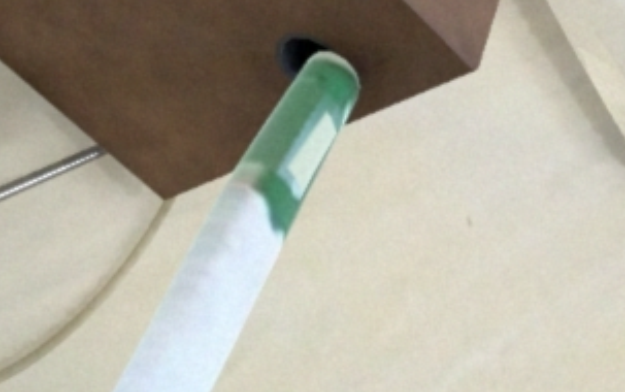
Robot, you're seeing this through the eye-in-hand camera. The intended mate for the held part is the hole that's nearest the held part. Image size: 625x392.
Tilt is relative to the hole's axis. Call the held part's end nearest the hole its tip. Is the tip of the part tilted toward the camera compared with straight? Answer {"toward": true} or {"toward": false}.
{"toward": false}
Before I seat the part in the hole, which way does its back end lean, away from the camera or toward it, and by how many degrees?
Toward the camera, by 10 degrees.
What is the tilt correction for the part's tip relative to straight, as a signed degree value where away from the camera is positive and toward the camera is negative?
-10°
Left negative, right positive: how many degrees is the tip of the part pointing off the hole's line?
6°
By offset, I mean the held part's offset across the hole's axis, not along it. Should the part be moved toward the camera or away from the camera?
away from the camera
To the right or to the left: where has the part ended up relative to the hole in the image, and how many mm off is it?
To the right, 4.1 mm
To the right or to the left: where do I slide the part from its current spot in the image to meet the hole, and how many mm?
To the left, 4.1 mm
